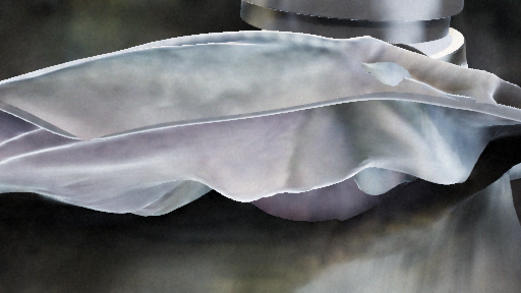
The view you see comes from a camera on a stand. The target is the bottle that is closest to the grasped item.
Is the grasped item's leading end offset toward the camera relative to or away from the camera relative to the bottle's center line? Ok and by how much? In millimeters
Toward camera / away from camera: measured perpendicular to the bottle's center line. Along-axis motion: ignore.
Away, 0.7 mm

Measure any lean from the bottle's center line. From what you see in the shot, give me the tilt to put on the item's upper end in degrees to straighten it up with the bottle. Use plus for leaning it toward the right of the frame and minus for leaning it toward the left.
-7.4°

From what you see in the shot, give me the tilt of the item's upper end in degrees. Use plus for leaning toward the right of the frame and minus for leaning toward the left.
7.4°

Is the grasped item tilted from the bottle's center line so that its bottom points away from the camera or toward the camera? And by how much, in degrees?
Toward, 1.9°

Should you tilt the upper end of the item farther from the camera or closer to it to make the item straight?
closer

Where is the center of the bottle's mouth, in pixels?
[347, 43]

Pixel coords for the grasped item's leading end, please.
[344, 22]

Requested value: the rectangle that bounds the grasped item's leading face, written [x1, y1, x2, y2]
[240, 2, 448, 44]

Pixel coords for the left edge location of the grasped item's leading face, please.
[240, 14]

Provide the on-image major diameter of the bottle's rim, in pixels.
210 px

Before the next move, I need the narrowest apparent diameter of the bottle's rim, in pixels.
49 px

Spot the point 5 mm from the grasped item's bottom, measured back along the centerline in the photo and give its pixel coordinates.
[345, 7]

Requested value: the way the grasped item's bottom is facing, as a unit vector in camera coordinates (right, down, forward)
[-0.07, 0.96, 0.28]

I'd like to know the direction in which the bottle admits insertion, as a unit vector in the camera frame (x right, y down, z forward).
[0.06, 0.95, 0.30]

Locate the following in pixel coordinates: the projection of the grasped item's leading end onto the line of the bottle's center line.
[346, 22]

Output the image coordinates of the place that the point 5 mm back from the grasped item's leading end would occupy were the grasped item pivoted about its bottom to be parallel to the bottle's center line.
[343, 7]

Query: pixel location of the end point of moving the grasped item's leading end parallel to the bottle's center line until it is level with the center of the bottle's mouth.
[345, 42]
